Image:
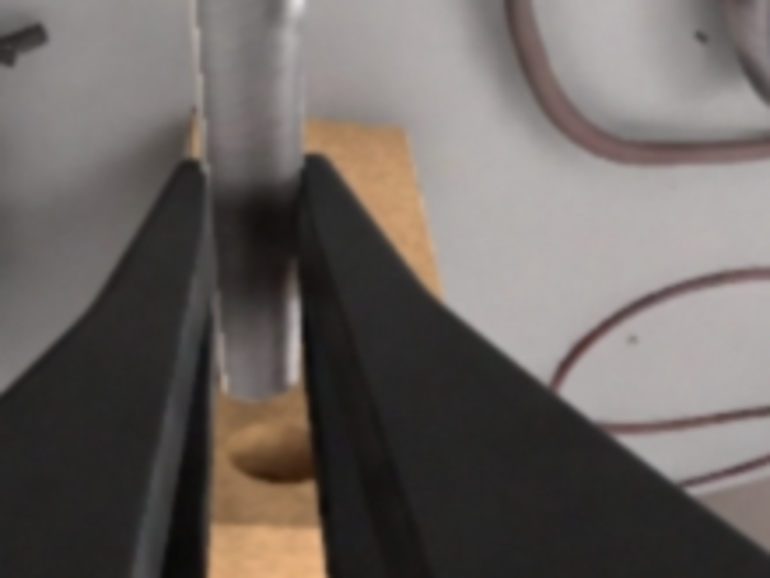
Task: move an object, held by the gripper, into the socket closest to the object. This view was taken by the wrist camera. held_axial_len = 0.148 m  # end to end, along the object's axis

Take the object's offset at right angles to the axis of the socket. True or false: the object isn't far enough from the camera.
False
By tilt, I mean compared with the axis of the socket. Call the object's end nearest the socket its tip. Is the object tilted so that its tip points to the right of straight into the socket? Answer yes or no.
yes
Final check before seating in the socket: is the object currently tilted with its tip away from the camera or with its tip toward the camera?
It is tilted with its tip 8.4° away from the camera.
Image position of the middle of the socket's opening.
(279, 453)
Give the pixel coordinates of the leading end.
(257, 389)
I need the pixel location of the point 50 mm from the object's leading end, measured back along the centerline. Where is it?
(249, 154)
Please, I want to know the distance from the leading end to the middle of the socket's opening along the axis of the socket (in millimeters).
3 mm
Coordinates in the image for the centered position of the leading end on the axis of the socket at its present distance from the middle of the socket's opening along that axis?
(283, 443)
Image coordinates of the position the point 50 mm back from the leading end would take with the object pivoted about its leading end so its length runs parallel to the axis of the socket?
(341, 128)
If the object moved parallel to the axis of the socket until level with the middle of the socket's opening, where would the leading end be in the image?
(254, 399)
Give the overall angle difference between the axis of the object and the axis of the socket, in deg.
12.4°
